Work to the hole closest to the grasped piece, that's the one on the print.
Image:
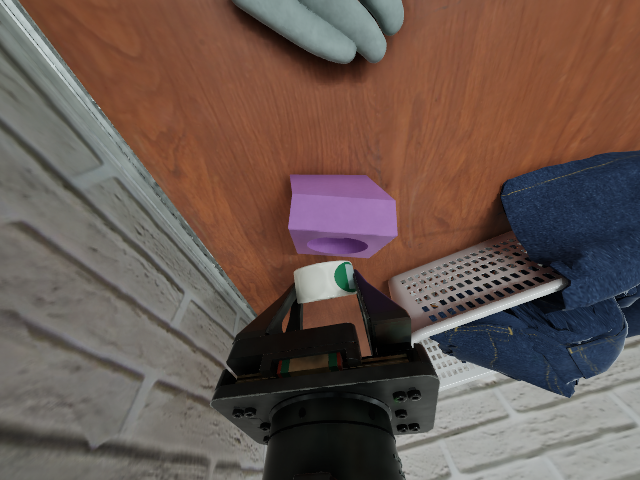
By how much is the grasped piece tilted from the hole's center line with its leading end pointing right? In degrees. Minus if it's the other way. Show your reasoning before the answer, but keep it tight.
Leading end at [322, 267]
20 mm back along its center line: [326, 289]
If it were straight, that would be at [321, 289]
The difference has a component of 5.0 px right
At about 1.12 px/mm, that's 5.0 / 1.12 = 4.5 mm
Its tail end leans asin(4.5 / 20) = 13° that way, so its leading end points left
=> -13

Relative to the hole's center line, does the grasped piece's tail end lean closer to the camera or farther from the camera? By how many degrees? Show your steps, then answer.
If it were straight, the grasped piece would be seen about 81° from end-on
It's seen about 81° from end-on
Its tail end leans 81 - 81 = 0°
=> 0 degrees
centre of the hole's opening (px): [336, 246]
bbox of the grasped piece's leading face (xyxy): [293, 260, 351, 273]
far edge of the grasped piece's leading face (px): [323, 271]
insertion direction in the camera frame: [0.06, -0.95, 0.30]
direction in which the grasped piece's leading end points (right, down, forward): [-0.16, -0.94, 0.29]
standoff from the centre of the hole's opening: 18.5 mm
